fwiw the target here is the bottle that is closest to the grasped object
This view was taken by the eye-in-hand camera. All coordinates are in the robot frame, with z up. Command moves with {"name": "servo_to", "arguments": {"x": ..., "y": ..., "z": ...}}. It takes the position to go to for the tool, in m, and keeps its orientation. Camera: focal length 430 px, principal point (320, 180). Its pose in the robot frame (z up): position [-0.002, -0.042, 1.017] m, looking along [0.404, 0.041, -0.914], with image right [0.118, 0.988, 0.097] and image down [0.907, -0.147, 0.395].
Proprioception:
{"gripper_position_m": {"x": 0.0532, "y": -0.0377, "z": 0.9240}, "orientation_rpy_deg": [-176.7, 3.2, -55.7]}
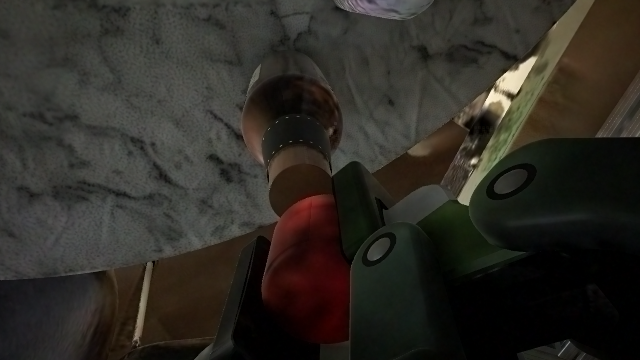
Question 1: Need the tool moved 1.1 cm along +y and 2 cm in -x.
{"name": "servo_to", "arguments": {"x": 0.0332, "y": -0.0267, "z": 0.9240}}
